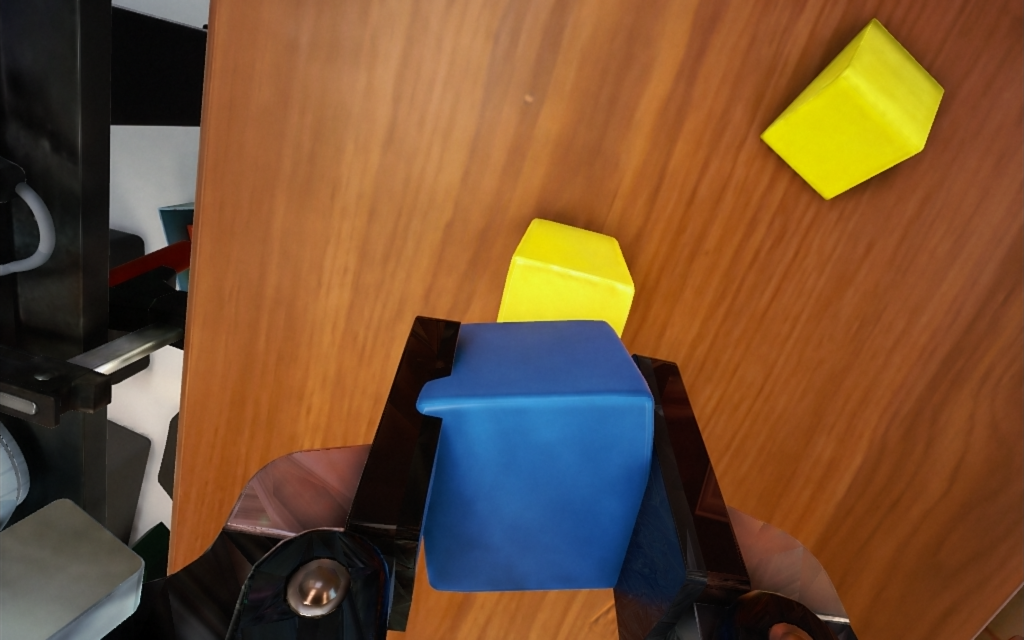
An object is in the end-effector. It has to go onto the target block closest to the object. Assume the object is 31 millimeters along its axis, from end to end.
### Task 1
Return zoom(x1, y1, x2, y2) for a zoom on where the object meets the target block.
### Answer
zoom(370, 180, 730, 540)
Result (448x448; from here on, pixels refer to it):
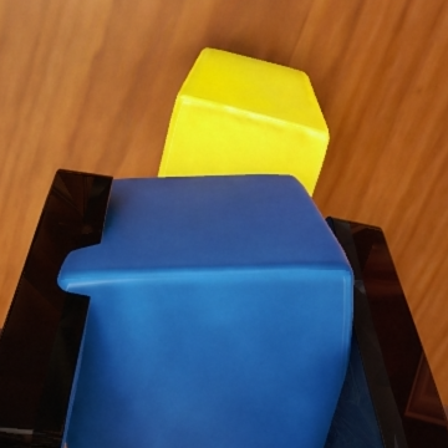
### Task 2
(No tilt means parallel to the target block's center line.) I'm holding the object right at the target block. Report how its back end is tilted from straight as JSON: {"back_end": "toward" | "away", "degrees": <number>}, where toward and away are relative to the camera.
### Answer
{"back_end": "toward", "degrees": 2.4}
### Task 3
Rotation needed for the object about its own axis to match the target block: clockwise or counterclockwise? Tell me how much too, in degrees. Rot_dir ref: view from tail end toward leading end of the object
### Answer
clockwise, 14.1°
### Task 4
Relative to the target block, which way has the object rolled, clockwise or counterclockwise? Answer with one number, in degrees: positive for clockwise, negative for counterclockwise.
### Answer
-14.1
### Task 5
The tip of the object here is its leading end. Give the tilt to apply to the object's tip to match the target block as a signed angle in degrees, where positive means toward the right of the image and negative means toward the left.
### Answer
+7.3°
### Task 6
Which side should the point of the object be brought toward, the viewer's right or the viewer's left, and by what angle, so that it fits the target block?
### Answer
The viewer's right, 7.3°
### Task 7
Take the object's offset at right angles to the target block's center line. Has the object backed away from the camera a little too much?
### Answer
Yes
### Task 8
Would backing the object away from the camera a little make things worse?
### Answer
Yes
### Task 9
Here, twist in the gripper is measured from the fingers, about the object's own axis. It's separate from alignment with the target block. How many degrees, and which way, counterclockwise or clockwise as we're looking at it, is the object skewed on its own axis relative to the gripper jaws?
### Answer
12.8 degrees counterclockwise
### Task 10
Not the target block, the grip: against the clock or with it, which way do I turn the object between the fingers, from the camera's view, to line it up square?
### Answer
with
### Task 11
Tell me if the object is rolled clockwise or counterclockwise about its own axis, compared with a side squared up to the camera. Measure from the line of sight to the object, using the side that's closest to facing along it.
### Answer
clockwise
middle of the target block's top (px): (234,186)
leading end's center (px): (194,269)
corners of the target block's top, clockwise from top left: (176,93), (334,133), (287,273), (143,235)
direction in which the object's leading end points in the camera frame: [-0.01, -0.31, 0.95]
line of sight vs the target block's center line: 20.7°
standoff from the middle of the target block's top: 27 mm
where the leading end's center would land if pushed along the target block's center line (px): (207,200)
